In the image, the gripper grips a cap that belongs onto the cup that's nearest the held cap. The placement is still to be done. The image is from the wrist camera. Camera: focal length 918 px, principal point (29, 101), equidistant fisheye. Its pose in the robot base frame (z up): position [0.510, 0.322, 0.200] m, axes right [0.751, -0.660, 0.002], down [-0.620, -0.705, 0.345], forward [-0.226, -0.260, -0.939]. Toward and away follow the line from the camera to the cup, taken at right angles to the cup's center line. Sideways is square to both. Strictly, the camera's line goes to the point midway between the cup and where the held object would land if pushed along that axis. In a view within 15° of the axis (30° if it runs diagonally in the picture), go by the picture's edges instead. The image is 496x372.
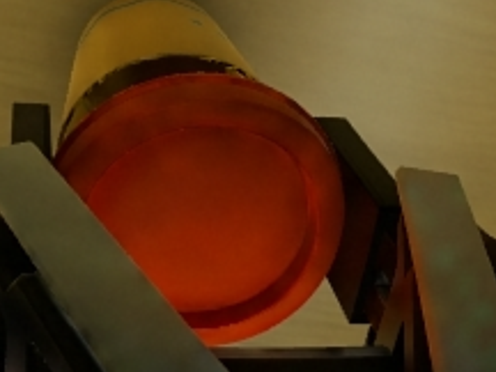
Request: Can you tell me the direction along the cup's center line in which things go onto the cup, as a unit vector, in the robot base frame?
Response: [0.00, 0.00, -1.00]
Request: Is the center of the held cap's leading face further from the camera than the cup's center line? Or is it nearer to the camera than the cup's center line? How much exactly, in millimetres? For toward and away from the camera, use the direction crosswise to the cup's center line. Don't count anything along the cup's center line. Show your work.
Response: Leading end at (193, 211), cup at (177, 164)
Gap along the axis ≈ 19.1 mm
Pushed straight on, it lands at (176, 166)
Its miss has a component of 1.3 px further from the camera
Scale that way ≈ 4.76 px/mm
Offset = 1.3 / 4.76 = 0.3 mm
Answer: 0.3 mm further
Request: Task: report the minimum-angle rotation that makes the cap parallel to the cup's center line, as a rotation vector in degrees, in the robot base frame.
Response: [-5, 2, 0]
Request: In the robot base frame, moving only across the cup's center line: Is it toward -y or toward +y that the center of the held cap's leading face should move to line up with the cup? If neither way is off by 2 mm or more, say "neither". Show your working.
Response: Move to the right ≈ 0.2 mm, along [0.94, -0.34, 0.00]
Move further from the camera ≈ -0.3 mm, along [-0.34, -0.94, 0.00]
y: 0.2 × -0.34 + -0.3 × -0.94 = 0.2 mm
Answer: neither
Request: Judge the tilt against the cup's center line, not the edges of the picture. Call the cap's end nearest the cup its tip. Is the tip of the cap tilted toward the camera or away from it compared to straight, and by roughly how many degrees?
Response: Toward the camera, 5°
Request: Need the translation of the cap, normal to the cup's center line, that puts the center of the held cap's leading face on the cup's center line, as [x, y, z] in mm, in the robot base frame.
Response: [0.3, 0.2, 0.0]
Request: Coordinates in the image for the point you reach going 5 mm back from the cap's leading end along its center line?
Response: (198, 227)
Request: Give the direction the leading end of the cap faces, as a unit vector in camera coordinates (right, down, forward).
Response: [-0.03, -0.42, 0.91]
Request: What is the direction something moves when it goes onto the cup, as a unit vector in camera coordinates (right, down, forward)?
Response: [0.00, -0.34, 0.94]
